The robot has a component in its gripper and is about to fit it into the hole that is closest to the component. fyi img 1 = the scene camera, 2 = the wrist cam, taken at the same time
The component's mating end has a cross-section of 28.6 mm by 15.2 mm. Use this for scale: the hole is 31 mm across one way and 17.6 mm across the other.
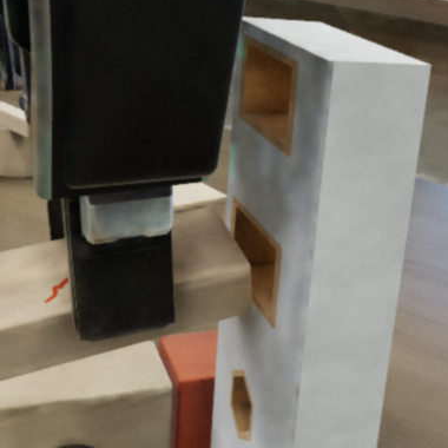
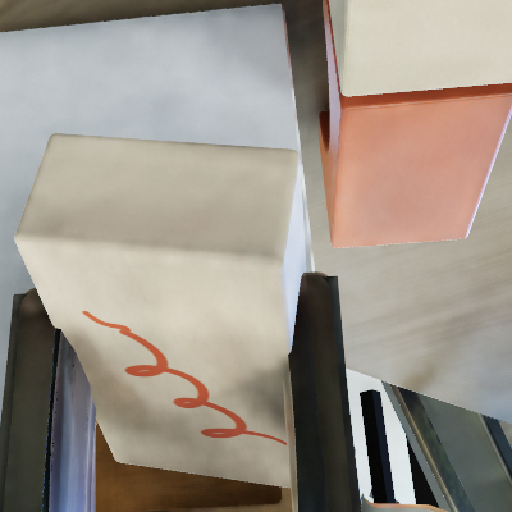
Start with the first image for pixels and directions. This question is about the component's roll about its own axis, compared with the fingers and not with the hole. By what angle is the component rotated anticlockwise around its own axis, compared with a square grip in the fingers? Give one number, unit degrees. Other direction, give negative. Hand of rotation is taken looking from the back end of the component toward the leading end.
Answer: -11

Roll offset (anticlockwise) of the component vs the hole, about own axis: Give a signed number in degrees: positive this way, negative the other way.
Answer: -12

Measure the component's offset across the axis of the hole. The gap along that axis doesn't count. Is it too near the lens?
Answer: No

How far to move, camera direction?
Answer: 7 mm toward the camera.

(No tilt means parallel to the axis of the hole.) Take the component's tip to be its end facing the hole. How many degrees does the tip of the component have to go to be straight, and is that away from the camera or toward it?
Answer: 4°, away from the camera

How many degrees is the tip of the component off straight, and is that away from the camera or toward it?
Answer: 4°, toward the camera

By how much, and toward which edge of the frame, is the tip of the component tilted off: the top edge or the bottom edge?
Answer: 10° toward the top edge

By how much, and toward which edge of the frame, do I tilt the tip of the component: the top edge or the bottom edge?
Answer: 10° toward the bottom edge

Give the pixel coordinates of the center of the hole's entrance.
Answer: (252, 258)

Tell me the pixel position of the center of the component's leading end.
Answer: (233, 257)

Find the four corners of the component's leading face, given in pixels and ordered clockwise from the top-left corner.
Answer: (214, 204), (251, 265), (253, 312), (217, 249)

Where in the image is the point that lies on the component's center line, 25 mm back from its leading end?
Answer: (136, 281)

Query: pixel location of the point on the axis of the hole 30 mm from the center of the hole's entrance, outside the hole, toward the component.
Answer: (131, 267)

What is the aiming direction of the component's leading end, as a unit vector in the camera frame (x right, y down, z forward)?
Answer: [0.89, -0.21, 0.41]

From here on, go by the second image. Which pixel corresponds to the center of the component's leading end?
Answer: (215, 428)

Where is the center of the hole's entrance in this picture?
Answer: (176, 449)

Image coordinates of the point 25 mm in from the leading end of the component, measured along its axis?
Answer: (195, 350)

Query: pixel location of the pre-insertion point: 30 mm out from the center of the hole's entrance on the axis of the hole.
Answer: (149, 396)

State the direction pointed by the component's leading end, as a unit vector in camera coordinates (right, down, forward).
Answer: [0.15, 0.63, 0.76]

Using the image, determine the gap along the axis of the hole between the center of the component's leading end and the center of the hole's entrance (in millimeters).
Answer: 3

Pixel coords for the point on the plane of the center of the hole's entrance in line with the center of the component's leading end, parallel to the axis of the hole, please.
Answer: (216, 433)

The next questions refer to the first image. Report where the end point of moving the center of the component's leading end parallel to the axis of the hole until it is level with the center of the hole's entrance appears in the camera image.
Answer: (244, 256)

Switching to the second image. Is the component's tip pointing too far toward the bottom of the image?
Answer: Yes

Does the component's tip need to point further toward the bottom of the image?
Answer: No
